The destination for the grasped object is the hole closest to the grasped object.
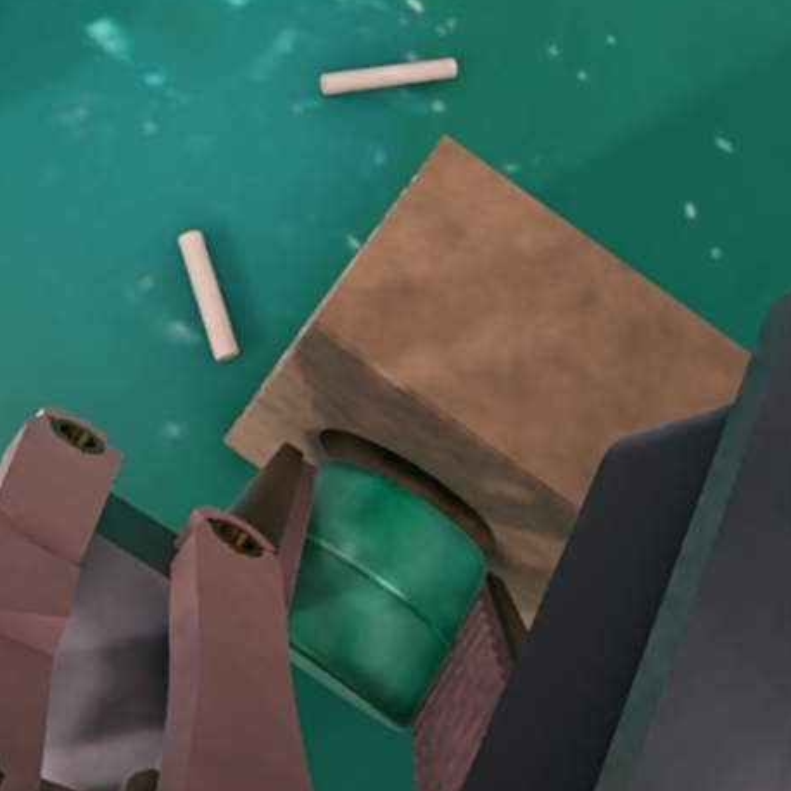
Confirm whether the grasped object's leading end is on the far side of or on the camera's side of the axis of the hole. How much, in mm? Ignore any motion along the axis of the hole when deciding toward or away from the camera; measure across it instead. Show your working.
Leading end at (405, 512), hole at (404, 490)
Gap along the axis ≈ 3.0 mm
Pushed straight in, it lands at (414, 496)
Its miss has a component of 0.6 px away from the camera
Scale that way ≈ 1.51 px/mm
Offset = 0.6 / 1.51 = 0.4 mm
=> 0.4 mm to the far side
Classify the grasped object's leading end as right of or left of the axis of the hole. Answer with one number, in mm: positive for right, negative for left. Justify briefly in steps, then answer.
Leading end at (405, 512), hole at (404, 490)
Gap along the axis ≈ 3.0 mm
Pushed straight in, it lands at (414, 496)
Its miss has a component of 11.5 px right
Scale that way ≈ 6.2 px/mm
Offset = 11.5 / 6.2 = 1.9 mm
=> 1.9
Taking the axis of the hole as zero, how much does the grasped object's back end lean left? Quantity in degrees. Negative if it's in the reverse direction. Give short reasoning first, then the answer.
Leading end at (405, 512)
20 mm back along its center line: (337, 629)
If it were straight, that would be at (338, 630)
The difference has a component of 1.1 px left
At about 6.71 px/mm, that's 1.1 / 6.71 = 0.2 mm
Its back end leans asin(0.2 / 20) = 1° that way, so its leading end points right
=> 1
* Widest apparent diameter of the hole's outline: 208 px
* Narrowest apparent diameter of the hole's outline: 50 px
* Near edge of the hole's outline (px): (418, 465)
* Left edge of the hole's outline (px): (318, 434)
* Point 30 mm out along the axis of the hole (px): (301, 668)
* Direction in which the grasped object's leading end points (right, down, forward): [0.51, -0.71, 0.49]
